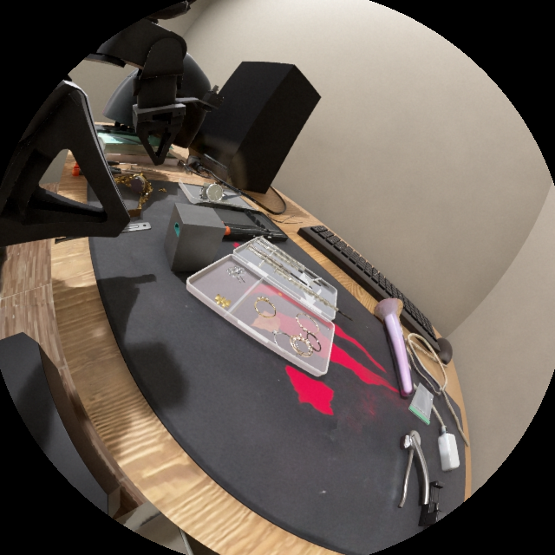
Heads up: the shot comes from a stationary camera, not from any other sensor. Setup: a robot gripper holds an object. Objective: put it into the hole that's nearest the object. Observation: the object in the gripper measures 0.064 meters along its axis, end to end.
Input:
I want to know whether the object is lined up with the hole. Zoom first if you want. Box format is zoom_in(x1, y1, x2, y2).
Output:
zoom_in(110, 170, 210, 270)
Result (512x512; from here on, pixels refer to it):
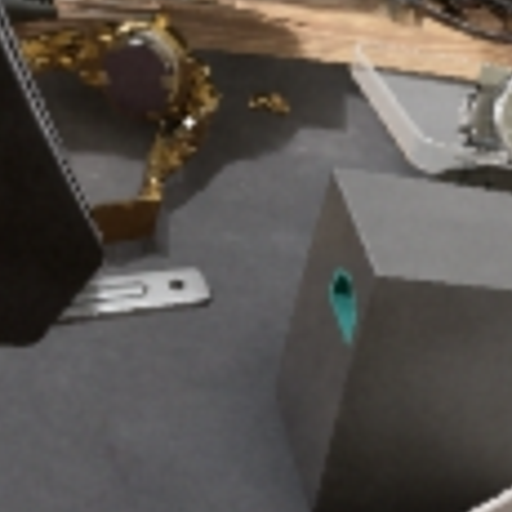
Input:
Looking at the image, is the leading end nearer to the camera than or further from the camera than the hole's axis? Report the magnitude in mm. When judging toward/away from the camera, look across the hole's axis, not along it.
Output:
Nearer, 1.9 mm
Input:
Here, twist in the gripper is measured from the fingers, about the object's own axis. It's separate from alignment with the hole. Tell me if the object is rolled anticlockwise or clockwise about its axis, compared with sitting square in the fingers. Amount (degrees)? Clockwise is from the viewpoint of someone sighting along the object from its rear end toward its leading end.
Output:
Can't tell exactly from this view: somewhere between 27 degrees clockwise and 10 degrees anticlockwise. A closer look or another angle would help.
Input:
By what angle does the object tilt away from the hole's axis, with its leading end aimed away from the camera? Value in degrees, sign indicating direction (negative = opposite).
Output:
+8
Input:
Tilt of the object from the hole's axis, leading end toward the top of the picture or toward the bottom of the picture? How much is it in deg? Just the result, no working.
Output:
Up, 9 degrees
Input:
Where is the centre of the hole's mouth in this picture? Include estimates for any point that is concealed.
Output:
(344, 298)
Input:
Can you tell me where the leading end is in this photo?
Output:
(206, 285)
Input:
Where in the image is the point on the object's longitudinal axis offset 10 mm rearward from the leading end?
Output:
(133, 294)
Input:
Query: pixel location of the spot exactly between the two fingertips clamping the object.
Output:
(64, 279)
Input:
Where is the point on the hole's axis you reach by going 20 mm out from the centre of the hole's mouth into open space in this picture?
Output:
(203, 289)
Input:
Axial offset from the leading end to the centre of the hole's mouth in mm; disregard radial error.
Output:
19.9 mm
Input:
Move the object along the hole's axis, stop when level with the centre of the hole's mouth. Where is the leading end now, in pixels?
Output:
(348, 295)
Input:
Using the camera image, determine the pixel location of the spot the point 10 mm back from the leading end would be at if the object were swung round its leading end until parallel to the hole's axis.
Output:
(132, 281)
